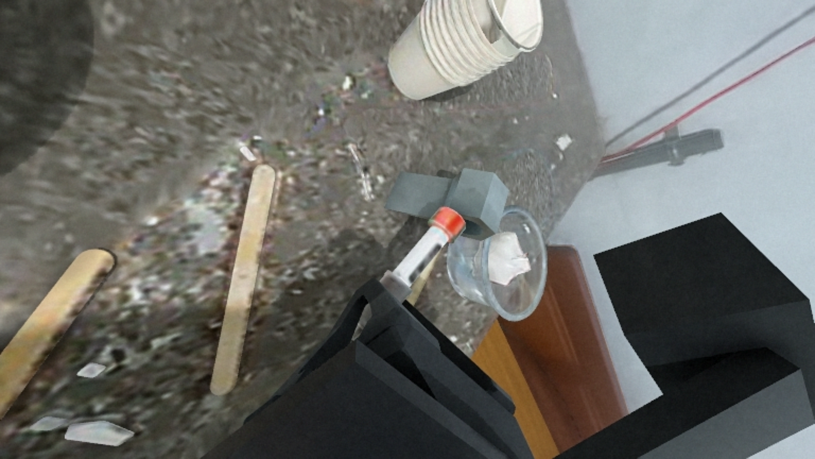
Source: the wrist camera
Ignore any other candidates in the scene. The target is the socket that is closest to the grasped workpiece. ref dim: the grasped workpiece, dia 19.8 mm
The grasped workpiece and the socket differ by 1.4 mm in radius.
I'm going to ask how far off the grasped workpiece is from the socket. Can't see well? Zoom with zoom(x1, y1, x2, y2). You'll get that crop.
zoom(330, 120, 530, 320)
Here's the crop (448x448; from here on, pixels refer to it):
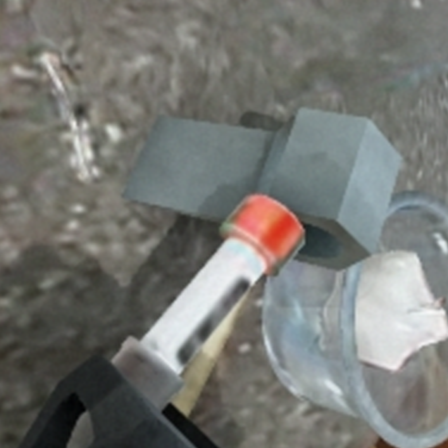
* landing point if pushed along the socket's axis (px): (282, 203)

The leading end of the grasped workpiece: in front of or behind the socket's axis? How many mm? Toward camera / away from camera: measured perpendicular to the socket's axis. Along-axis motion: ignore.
in front, 18.6 mm
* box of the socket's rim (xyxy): [267, 220, 343, 258]
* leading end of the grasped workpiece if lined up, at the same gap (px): (300, 252)

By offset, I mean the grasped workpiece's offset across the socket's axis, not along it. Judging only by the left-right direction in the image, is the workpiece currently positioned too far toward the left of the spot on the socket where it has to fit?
Yes

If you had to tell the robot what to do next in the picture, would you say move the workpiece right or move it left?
I'd say move it right.
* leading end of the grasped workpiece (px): (277, 216)
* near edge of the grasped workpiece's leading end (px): (281, 201)
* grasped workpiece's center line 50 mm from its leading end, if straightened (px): (216, 392)
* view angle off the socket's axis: 66°

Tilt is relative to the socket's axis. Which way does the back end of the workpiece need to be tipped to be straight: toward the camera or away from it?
The back end needs to be tipped toward the camera.

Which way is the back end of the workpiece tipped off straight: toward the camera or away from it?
The back end is tipped away from the camera.

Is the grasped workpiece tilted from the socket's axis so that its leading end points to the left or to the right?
right

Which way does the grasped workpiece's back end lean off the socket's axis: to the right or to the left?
left
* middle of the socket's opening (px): (304, 240)
